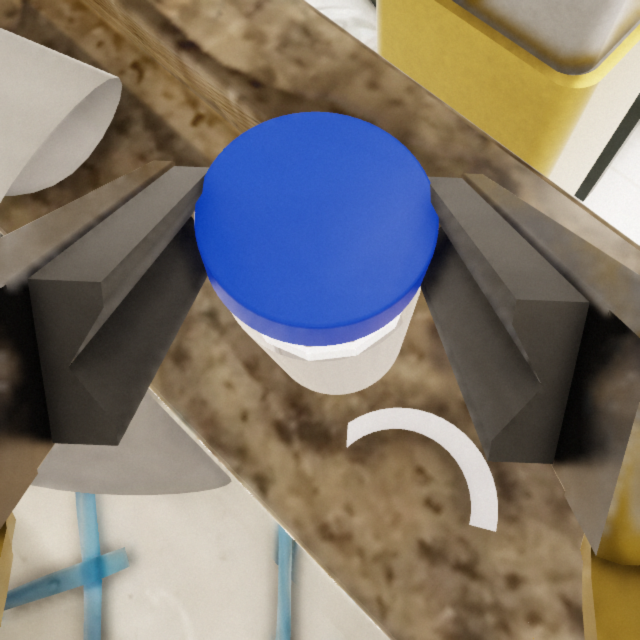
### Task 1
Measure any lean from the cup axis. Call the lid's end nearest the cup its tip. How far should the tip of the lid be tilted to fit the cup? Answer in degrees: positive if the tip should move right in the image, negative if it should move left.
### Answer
+7°
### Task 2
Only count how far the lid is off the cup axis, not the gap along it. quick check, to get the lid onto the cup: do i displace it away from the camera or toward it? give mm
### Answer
toward the camera, 1.7 mm
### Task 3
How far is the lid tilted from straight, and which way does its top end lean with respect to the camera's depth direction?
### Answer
2 degrees, top end away from the camera
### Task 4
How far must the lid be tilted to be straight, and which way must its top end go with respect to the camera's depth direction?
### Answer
2 degrees, top end toward the camera
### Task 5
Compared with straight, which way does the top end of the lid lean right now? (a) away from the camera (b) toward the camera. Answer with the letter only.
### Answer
a
